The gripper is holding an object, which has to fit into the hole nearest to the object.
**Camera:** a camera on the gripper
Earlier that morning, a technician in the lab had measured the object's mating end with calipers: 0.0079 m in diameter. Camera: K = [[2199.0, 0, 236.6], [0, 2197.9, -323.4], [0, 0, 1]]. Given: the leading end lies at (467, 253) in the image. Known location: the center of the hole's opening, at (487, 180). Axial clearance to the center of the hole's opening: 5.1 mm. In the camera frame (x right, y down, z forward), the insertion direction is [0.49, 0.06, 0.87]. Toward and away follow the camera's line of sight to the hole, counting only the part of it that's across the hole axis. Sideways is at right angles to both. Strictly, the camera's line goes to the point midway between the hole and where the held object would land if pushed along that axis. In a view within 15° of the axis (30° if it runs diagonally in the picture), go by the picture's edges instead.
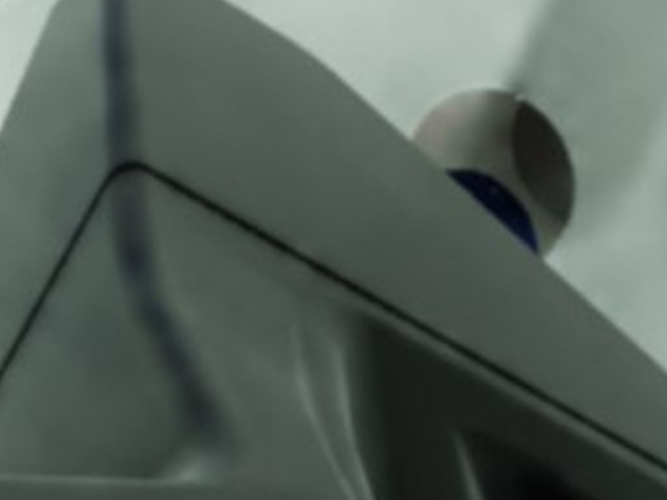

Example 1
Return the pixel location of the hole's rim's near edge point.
(565, 150)

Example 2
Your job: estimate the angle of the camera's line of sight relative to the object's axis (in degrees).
30

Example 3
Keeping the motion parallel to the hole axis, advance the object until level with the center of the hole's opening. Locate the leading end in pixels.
(508, 236)

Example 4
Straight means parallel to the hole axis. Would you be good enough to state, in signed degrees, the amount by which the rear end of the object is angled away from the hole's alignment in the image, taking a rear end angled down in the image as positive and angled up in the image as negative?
-8°

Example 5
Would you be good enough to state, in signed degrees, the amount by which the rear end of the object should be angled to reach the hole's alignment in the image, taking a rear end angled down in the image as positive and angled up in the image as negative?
+8°

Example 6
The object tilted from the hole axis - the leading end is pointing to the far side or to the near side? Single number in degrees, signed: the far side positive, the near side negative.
-3

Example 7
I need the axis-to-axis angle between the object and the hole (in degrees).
8
